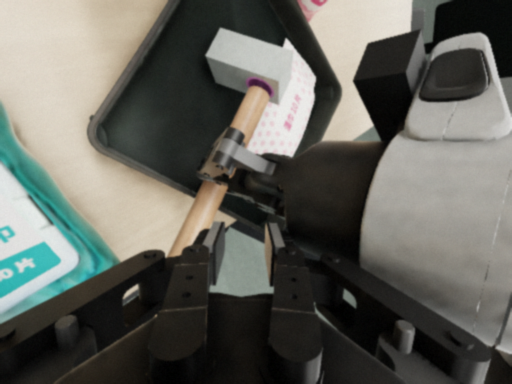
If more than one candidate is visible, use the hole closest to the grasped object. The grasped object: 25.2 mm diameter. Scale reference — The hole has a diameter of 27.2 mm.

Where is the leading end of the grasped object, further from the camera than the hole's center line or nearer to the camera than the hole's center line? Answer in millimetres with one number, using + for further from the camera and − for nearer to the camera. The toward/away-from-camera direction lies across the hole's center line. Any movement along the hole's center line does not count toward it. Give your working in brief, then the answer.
Leading end at (259, 93), hole at (259, 88)
Gap along the axis ≈ 2.5 mm
Pushed straight in, it lands at (260, 91)
Its miss has a component of 2.3 px further from the camera
Scale that way ≈ 0.49 px/mm
Offset = 2.3 / 0.49 = 4.7 mm
=> 4.7
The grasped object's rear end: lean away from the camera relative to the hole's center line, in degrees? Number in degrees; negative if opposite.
-1
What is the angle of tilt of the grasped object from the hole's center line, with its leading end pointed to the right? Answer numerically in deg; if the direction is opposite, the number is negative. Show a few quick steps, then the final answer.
Leading end at (259, 93)
50 mm back along its center line: (240, 132)
If it were straight, that would be at (240, 132)
The difference has a component of 0.1 px to the right
At about 0.96 px/mm, that's 0.1 / 0.96 = 0.1 mm
Its rear end leans asin(0.1 / 50) = 0° that way
=> 0
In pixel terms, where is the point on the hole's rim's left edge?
(248, 81)
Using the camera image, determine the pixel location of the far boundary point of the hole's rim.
(257, 93)
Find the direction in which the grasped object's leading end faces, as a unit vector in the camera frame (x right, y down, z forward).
[0.40, -0.90, 0.17]
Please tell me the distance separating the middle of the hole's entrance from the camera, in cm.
28.3 cm
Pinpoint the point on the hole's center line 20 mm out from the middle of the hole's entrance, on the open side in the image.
(252, 104)
